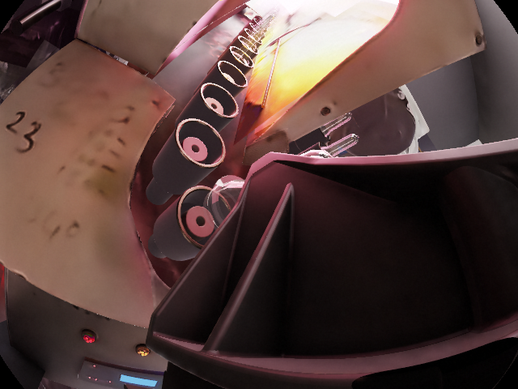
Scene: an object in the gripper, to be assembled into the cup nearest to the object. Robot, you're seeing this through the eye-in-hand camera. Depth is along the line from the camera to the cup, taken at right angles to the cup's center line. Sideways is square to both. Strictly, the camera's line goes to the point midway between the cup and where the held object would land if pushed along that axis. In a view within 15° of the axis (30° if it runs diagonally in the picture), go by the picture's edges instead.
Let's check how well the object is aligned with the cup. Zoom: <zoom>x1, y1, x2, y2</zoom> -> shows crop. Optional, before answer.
<zoom>180, 180, 290, 290</zoom>
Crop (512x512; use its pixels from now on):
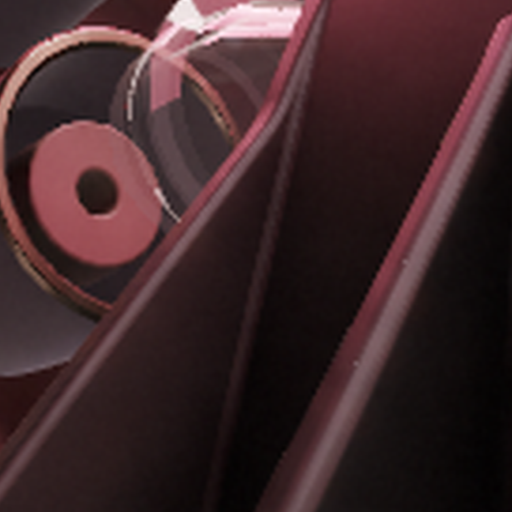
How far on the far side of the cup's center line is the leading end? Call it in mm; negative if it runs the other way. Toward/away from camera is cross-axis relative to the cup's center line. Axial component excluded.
5
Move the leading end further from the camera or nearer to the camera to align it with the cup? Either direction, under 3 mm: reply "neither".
nearer
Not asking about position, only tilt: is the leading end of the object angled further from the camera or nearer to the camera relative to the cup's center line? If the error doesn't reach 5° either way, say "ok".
ok
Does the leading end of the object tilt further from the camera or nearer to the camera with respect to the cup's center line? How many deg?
further, 1.8°
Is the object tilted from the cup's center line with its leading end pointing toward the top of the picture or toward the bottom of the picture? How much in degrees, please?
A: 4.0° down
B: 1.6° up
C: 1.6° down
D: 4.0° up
D
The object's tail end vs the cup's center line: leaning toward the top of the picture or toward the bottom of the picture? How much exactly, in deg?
down, 4.0°
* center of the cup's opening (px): [133, 172]
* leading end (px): [199, 142]
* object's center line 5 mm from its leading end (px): [224, 132]
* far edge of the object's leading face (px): [266, 104]
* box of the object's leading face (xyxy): [108, 43, 280, 246]
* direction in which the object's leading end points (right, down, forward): [-0.70, 0.30, 0.65]
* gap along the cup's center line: 8 mm
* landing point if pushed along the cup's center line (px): [165, 161]
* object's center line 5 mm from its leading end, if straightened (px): [223, 128]
